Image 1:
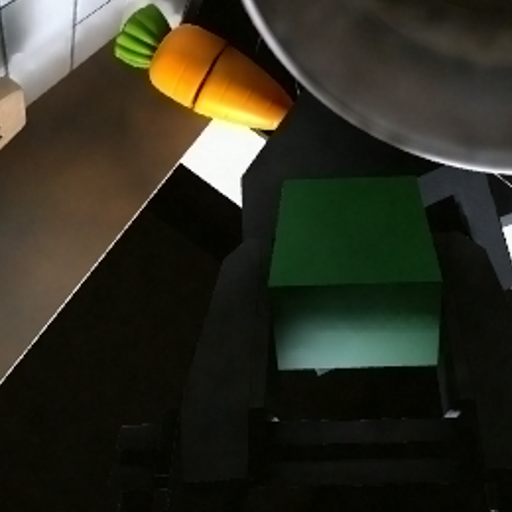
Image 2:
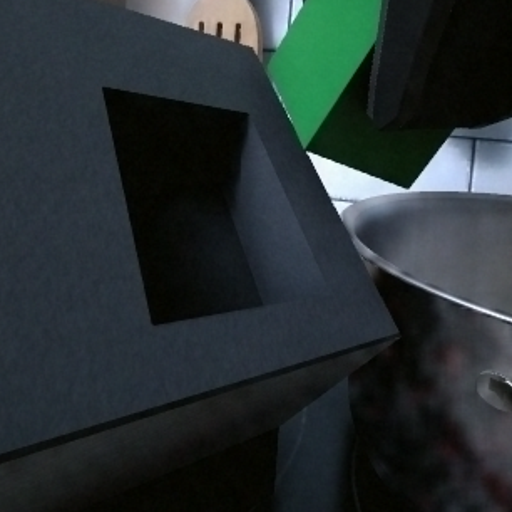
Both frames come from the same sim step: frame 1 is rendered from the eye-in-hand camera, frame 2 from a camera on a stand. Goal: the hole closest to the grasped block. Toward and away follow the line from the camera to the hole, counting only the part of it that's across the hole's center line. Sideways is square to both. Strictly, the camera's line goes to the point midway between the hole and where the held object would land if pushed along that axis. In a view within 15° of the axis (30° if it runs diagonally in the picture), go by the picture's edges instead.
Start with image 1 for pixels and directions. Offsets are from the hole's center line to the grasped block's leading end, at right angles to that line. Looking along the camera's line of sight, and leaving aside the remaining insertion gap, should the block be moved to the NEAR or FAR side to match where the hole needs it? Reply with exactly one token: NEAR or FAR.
FAR
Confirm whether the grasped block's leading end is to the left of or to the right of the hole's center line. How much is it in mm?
14.3 mm left
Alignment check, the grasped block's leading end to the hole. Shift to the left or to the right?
right
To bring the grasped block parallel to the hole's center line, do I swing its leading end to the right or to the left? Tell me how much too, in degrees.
11° left
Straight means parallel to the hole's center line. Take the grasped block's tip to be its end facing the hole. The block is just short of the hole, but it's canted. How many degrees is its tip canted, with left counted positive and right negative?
-11°
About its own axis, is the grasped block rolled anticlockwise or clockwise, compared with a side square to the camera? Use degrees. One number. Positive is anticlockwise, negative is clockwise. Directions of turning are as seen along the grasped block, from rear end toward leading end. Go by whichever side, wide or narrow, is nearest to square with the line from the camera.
-1
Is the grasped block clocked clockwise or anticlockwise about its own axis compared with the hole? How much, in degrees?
18° clockwise
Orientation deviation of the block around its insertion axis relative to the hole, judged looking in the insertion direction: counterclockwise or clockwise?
clockwise
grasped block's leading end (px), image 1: (351, 214)
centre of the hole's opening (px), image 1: (416, 250)
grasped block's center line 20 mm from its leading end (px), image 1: (353, 268)
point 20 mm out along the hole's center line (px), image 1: (439, 298)
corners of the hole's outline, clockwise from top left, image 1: (342, 244), (462, 190), (483, 256), (372, 306)
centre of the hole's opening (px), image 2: (214, 188)
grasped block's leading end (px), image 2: (331, 123)
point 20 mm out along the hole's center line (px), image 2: (278, 106)
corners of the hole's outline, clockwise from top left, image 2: (101, 86), (249, 113), (330, 294), (152, 325)
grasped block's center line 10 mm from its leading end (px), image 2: (355, 86)
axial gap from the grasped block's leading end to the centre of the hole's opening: 7.3 mm
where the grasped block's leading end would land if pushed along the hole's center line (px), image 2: (313, 144)
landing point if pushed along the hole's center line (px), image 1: (345, 199)
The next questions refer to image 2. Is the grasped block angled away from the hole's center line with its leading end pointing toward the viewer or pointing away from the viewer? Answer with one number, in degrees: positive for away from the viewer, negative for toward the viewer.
-9
